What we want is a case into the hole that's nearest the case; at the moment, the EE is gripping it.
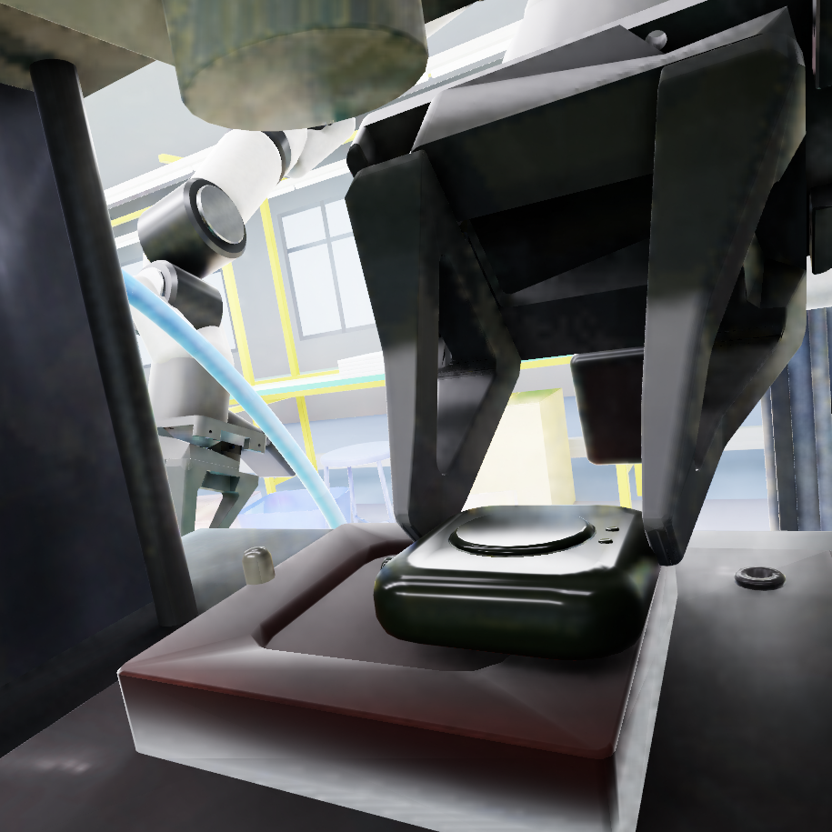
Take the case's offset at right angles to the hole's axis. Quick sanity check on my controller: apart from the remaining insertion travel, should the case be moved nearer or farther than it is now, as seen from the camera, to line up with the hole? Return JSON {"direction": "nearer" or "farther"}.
{"direction": "farther"}
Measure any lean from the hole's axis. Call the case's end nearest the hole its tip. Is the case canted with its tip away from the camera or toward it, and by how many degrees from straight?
Tip toward the camera, 2°
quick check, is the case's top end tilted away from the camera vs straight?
yes
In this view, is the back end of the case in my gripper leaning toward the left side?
No
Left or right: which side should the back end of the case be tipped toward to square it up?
Left
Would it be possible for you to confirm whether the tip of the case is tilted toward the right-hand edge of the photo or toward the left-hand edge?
It is tilted toward the left-hand edge.
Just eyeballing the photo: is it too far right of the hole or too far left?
It's too far right.
